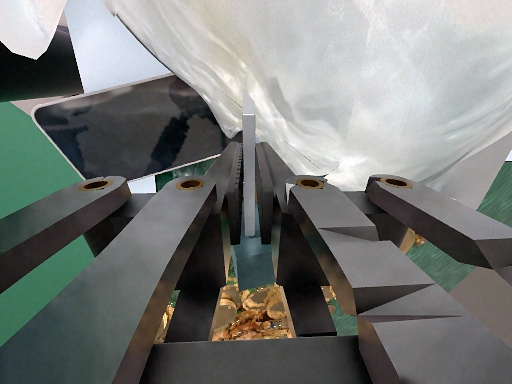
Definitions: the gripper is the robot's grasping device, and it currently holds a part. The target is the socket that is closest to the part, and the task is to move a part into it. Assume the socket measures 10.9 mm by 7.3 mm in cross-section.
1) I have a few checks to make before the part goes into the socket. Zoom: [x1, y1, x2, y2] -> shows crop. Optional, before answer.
[200, 170, 300, 270]
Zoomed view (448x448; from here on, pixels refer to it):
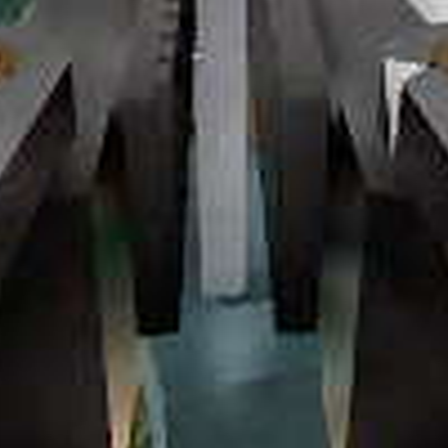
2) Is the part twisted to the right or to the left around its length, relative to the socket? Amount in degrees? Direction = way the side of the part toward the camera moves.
Unclear from this view: somewhere between 36 degrees left and 2 degrees left. I'd look again from closer, or from another side.
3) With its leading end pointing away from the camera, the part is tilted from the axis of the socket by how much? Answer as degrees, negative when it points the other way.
-4
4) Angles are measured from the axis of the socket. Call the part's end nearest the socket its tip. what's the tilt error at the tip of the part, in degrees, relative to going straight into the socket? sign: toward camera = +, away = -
+4°
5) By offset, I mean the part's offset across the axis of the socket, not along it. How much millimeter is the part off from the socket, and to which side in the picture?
4 mm to the left
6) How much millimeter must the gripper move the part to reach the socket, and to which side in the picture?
4 mm to the right
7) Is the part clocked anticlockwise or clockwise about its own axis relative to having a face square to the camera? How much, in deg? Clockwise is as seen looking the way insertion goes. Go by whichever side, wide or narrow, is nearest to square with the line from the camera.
Hard to tell from this view: somewhere between 26 degrees clockwise and 9 degrees anticlockwise. A closer look or another angle would help.
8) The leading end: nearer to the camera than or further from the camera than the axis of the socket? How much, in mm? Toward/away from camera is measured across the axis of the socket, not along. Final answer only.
2 mm nearer
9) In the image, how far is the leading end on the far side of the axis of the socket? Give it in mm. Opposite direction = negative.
-2
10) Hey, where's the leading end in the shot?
(222, 289)
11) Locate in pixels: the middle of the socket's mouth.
(246, 288)
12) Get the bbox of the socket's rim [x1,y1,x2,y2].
[210, 268, 283, 309]
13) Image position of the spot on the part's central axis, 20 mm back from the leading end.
(222, 188)
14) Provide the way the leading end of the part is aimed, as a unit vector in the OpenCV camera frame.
[-0.01, 0.89, 0.45]
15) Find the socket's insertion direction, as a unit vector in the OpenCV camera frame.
[-0.01, 0.85, 0.52]
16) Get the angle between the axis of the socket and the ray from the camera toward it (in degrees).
46
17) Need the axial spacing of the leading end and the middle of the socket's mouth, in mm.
2
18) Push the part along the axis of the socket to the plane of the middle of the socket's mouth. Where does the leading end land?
(222, 297)
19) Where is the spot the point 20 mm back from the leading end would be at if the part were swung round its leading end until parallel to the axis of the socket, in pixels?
(221, 194)
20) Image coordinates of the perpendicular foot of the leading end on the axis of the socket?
(246, 280)
